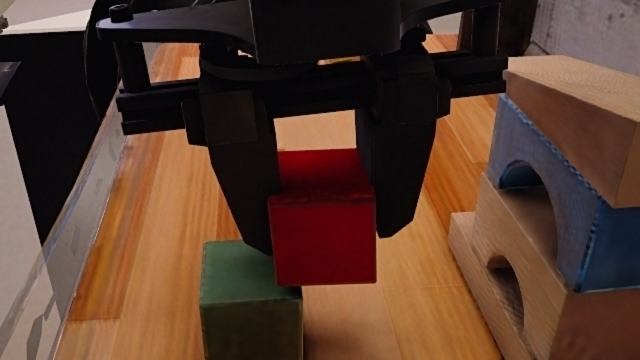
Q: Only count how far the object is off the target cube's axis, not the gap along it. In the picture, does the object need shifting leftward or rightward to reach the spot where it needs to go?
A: It needs shifting leftward.

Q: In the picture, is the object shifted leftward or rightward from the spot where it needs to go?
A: It's shifted rightward.

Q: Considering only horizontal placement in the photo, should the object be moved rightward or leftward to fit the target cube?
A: It should be moved leftward.

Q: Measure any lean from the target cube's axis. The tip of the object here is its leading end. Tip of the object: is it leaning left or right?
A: Right.

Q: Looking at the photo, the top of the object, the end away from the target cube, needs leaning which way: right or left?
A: right

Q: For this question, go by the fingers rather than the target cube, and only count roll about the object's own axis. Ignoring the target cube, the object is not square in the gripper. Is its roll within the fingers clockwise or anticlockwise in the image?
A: Clockwise

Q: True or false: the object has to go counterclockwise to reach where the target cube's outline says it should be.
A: True.

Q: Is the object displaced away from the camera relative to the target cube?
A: Yes
